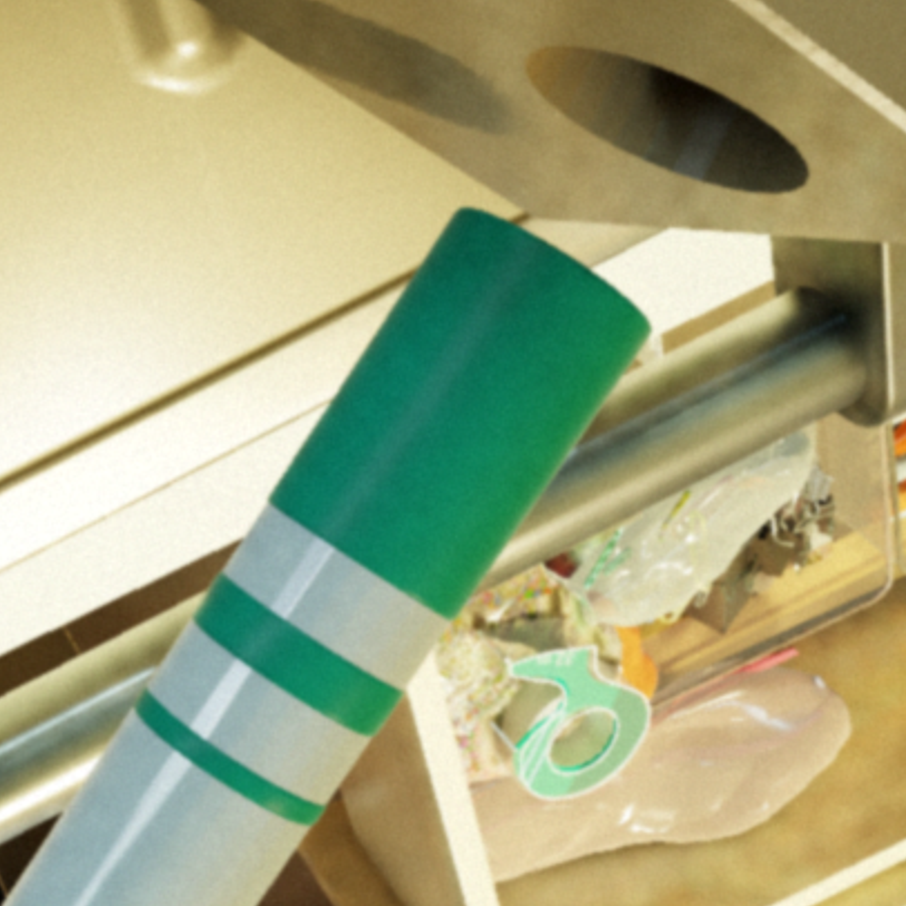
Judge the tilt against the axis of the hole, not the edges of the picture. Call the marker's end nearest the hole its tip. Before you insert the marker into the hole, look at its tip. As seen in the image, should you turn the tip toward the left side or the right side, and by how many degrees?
The left side, 7 degrees

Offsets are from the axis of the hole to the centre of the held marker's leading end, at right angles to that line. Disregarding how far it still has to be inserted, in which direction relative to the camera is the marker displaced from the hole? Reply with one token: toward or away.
away

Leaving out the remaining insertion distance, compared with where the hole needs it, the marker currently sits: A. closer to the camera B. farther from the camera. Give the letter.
B

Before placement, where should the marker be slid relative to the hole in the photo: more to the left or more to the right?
It should be slid more to the right.

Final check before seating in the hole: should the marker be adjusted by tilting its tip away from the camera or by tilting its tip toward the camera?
It should be adjusted by tilting its tip 3° away from the camera.
